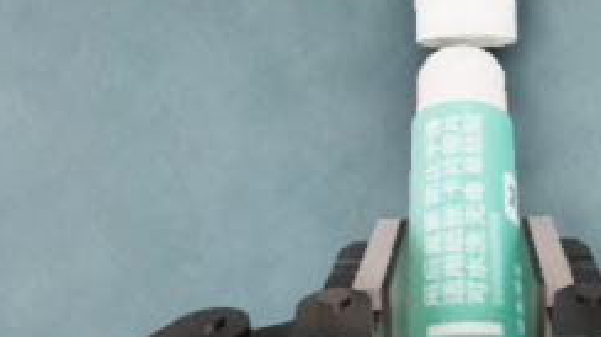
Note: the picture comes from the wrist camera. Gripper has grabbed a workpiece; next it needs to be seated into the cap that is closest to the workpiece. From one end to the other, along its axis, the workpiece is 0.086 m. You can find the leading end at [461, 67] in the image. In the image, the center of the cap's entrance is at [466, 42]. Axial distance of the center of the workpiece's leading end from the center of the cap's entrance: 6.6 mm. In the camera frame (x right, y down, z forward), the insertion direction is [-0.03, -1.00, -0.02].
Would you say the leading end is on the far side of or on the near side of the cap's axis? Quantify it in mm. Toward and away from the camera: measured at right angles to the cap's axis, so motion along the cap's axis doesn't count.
Can't tell exactly from this view: probably between 15.0 mm to the near side and 6.0 mm to the far side. A closer look or another angle would help.

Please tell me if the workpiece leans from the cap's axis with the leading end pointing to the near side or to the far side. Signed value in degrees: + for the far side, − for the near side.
30

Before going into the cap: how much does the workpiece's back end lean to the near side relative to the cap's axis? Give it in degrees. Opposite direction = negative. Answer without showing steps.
30

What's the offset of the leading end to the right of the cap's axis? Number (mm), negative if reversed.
-1.5

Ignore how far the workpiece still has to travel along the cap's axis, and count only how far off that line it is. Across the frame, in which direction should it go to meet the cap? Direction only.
right

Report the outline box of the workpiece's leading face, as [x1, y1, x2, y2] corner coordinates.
[424, 45, 498, 88]

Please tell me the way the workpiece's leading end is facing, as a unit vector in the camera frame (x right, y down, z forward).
[-0.03, -0.88, 0.47]

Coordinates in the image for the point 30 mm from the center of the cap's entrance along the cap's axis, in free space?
[470, 160]

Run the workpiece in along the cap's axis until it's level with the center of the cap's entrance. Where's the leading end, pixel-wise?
[460, 41]

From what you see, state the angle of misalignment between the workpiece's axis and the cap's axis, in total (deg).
30°
